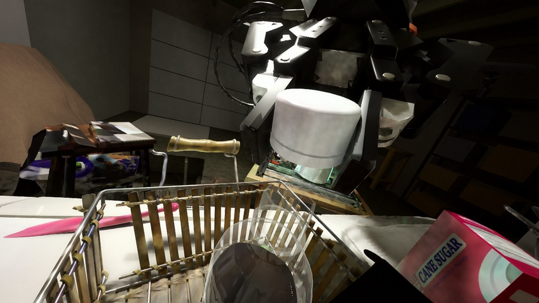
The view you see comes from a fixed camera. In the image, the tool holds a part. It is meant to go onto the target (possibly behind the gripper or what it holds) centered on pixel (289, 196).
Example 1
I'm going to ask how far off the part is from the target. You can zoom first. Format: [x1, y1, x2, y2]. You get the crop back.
[160, 90, 370, 300]
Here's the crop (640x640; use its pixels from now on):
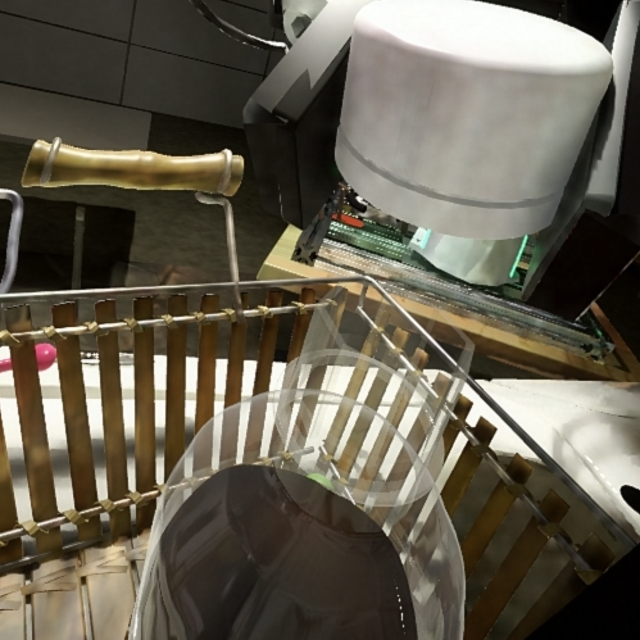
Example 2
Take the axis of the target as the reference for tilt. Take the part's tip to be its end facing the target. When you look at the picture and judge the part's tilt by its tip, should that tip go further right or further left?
The tip should go further left.
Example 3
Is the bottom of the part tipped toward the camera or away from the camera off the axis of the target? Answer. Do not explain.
away
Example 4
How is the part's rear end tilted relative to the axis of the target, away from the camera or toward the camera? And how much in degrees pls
toward, 17°
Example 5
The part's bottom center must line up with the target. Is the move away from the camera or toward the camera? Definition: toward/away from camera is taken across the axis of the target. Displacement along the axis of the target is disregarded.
away
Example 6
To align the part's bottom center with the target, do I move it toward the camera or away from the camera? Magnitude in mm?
away, 2.8 mm
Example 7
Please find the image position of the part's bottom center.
(443, 167)
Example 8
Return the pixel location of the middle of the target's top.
(395, 324)
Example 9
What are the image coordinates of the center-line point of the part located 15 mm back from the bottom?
(471, 62)
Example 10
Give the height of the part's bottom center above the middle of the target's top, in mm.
27.2 mm
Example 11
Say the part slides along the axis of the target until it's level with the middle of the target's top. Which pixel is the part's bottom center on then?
(384, 329)
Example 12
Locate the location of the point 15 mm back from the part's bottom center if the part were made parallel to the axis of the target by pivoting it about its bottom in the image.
(483, 60)
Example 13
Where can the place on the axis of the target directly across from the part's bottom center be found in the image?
(454, 167)
